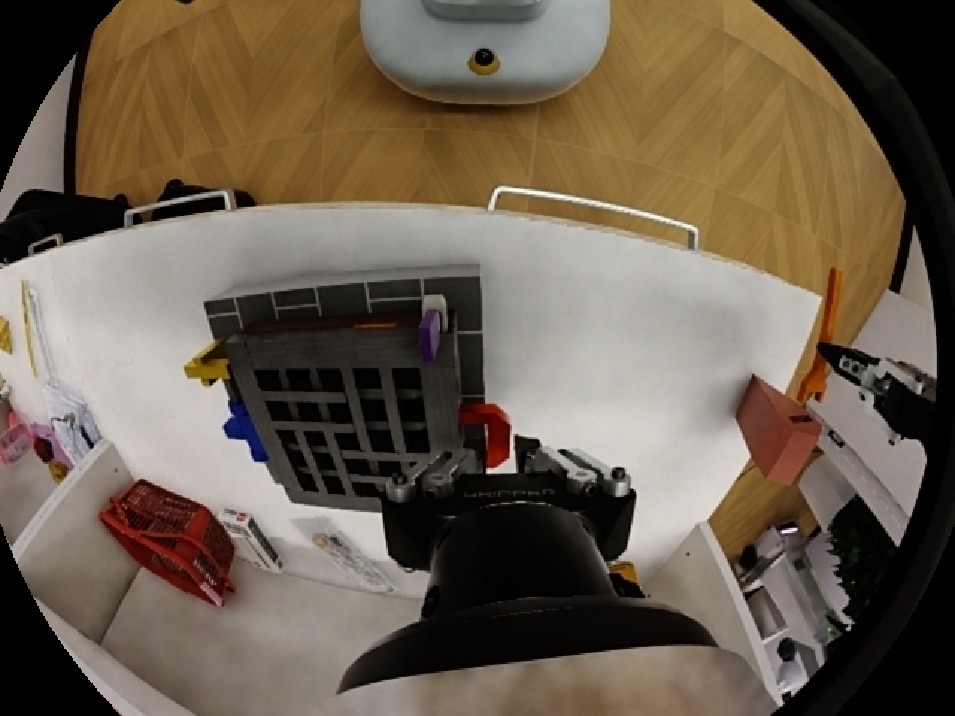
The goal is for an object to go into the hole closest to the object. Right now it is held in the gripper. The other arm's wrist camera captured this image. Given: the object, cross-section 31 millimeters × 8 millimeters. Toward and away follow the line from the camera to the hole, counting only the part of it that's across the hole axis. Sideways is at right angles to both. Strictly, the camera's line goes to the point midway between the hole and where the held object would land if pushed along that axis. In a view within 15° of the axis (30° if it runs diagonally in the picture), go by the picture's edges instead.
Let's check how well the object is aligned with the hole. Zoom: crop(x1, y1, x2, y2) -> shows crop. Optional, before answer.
crop(670, 230, 890, 450)
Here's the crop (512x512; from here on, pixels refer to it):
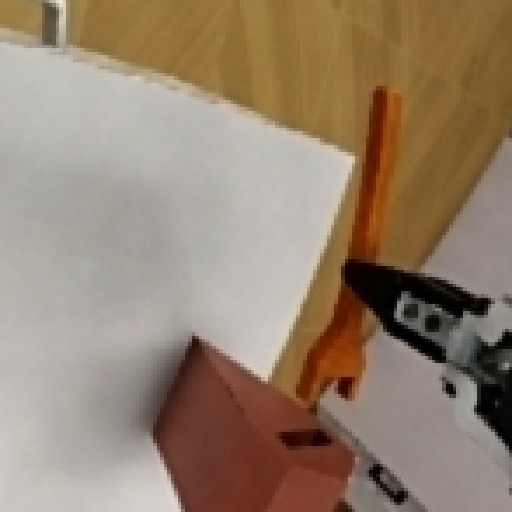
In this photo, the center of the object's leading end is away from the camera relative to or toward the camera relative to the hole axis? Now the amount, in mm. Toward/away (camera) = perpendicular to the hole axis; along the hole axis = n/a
Unclear from this view: probably between 13.0 mm toward and 3.0 mm away. A closer look or another angle would help.
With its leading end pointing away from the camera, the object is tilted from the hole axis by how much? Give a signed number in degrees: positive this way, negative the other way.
-3
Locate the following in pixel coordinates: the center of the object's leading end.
[325, 398]
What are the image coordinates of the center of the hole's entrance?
[305, 438]
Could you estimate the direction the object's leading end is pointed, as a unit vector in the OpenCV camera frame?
[-0.01, 0.95, 0.32]
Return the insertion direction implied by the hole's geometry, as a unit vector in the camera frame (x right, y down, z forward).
[-0.04, 0.89, 0.46]
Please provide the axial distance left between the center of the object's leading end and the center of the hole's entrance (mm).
17.9 mm
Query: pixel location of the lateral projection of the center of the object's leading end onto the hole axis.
[324, 398]
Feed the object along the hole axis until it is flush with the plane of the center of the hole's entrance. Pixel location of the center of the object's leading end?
[305, 438]
